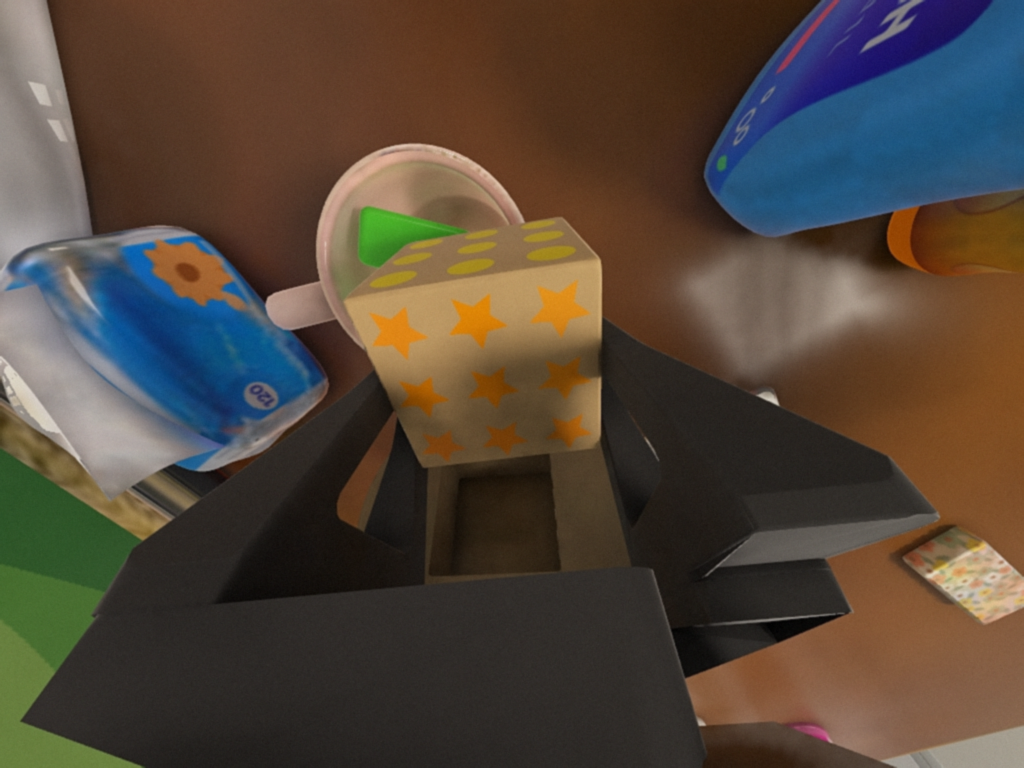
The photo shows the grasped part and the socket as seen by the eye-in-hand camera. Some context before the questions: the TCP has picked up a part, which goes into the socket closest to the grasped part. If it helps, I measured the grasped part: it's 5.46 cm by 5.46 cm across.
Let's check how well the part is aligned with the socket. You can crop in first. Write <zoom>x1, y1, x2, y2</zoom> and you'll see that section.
<zoom>250, 120, 830, 700</zoom>
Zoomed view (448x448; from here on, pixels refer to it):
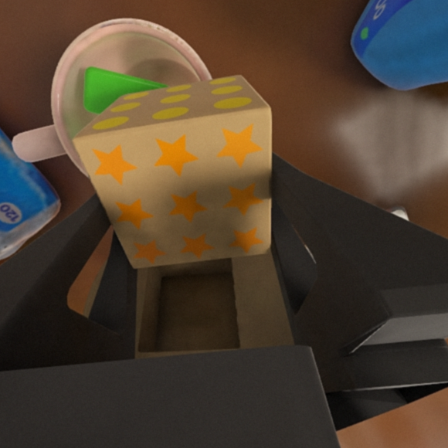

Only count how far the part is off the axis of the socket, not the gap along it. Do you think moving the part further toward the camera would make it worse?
No
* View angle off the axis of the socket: 20°
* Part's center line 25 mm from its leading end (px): (190, 172)

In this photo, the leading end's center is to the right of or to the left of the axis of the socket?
Right

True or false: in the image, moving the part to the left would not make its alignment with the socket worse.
True
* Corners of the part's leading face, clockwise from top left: (153, 195), (248, 181), (271, 254), (132, 270)
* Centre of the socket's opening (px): (188, 297)

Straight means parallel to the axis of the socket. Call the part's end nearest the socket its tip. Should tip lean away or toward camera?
away

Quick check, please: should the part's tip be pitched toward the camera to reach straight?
No
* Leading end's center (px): (200, 218)

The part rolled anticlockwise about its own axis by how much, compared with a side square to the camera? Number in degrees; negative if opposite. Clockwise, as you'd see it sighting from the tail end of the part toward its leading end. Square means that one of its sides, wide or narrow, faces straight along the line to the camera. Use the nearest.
-7
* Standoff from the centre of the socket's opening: 54 mm
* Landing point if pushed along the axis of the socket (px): (210, 266)
